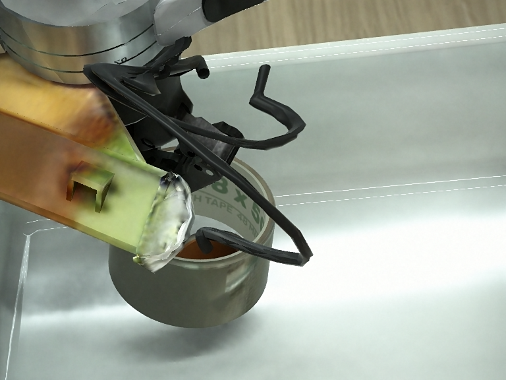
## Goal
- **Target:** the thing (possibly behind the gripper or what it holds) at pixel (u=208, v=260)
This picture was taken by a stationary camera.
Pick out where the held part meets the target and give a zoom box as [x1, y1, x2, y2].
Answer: [90, 160, 310, 380]
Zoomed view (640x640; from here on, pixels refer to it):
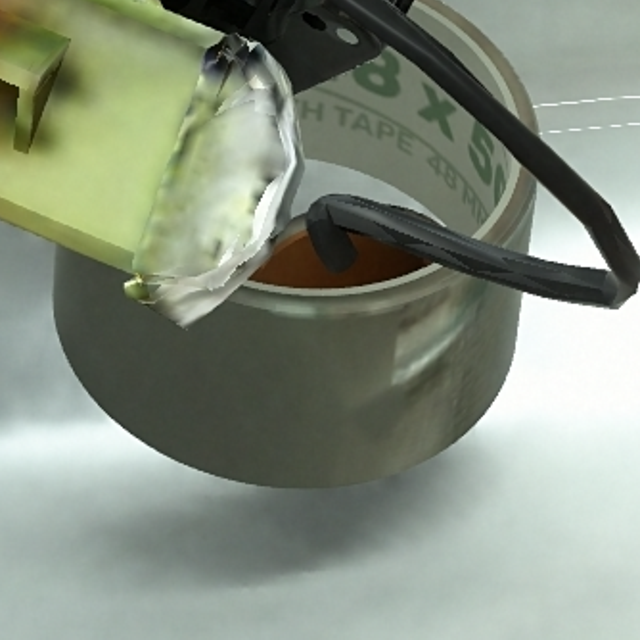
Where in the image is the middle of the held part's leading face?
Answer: [285, 309]
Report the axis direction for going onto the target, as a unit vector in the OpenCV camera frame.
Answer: [0.14, 0.69, 0.71]
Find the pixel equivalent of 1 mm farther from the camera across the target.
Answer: 3.9
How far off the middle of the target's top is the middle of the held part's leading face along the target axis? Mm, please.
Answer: 12.6 mm
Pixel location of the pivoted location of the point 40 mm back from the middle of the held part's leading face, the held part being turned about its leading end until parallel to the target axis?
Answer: [248, 159]
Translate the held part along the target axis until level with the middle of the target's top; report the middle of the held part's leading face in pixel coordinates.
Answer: [296, 354]
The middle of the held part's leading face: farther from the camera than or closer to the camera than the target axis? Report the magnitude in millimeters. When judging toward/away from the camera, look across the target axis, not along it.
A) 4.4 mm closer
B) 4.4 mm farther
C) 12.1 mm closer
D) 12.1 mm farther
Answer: C
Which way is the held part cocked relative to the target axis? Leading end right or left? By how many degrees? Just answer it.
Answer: Left, 13°
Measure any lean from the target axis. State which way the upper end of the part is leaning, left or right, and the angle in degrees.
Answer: Right, 13 degrees
